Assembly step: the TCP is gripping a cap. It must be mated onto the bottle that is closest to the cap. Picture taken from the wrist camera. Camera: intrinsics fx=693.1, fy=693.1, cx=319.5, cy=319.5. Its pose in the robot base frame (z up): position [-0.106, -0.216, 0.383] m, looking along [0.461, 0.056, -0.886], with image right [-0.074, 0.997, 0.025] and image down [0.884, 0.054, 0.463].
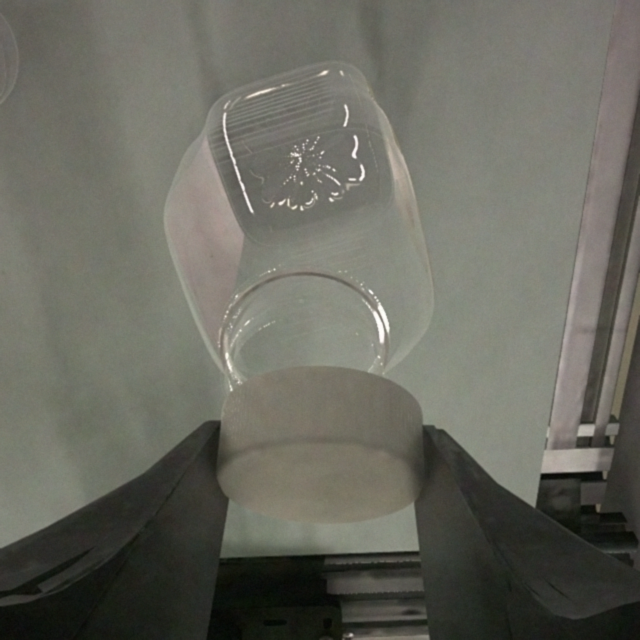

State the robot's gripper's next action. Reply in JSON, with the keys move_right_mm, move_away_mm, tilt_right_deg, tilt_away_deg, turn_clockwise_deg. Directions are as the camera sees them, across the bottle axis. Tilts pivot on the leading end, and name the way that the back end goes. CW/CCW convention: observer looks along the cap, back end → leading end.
{"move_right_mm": -3.7, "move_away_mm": -0.4, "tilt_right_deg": 4, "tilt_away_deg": -26, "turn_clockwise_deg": 0}

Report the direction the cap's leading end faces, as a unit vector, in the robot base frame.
[-0.44, 0.02, -0.90]

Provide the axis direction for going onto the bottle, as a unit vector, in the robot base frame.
[0.00, 0.00, -1.00]

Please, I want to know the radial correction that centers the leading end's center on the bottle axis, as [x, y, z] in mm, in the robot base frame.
[0.0, -3.7, 0.0]

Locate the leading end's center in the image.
(322, 418)

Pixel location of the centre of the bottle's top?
(304, 383)

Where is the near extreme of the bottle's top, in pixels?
(302, 310)

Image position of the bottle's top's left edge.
(223, 385)

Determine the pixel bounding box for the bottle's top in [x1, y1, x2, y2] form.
[225, 312, 384, 446]

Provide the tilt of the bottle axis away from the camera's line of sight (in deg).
33°

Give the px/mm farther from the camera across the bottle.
3.6

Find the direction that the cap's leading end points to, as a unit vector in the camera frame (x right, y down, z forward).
[0.03, -0.81, 0.59]

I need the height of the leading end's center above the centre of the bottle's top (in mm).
13.7 mm

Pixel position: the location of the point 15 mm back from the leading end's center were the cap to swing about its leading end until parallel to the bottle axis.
(324, 463)

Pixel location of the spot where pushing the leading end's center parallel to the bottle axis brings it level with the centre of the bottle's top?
(320, 383)

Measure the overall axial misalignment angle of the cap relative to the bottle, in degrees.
26°
